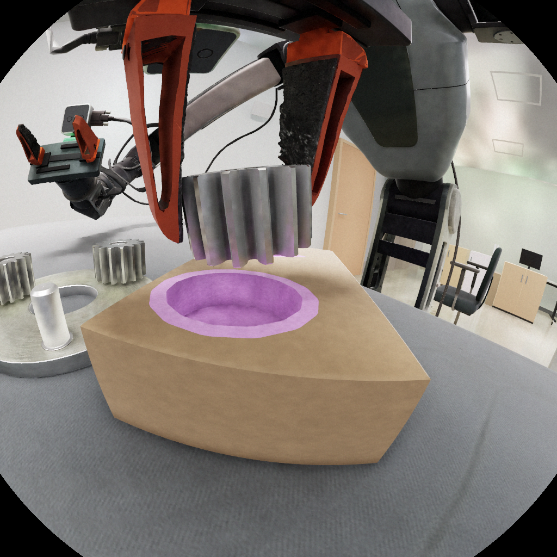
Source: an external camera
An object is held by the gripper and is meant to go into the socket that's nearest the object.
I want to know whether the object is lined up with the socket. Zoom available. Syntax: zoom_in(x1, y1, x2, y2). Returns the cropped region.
zoom_in(120, 110, 380, 370)
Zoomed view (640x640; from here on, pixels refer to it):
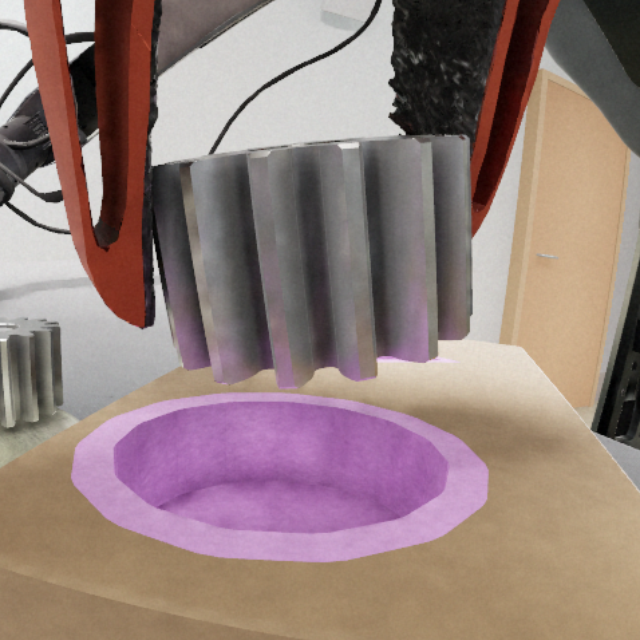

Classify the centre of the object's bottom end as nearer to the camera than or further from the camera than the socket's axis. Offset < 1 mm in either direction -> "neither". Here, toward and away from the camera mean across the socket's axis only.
further

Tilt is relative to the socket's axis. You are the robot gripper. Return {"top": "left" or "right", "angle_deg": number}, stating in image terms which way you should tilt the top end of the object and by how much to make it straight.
{"top": "right", "angle_deg": 10}

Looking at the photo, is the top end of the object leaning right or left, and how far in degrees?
Left, 10°

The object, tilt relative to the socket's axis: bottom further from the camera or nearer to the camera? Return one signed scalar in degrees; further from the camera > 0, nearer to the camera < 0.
10

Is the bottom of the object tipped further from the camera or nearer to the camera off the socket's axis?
further

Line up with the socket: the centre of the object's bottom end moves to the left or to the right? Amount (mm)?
4.6 mm left

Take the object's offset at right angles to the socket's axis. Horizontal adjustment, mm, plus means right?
-4.6 mm

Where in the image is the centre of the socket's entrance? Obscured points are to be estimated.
(281, 449)

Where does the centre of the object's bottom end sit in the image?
(322, 324)

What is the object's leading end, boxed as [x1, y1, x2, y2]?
[175, 283, 471, 390]

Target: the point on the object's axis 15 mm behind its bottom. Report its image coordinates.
(311, 219)

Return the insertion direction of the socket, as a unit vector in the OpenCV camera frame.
[-0.10, 0.95, 0.29]

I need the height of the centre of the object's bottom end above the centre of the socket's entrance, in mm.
16.4

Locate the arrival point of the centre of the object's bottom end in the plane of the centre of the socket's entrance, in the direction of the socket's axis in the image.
(314, 433)

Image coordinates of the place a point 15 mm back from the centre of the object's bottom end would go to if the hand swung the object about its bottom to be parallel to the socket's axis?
(331, 218)
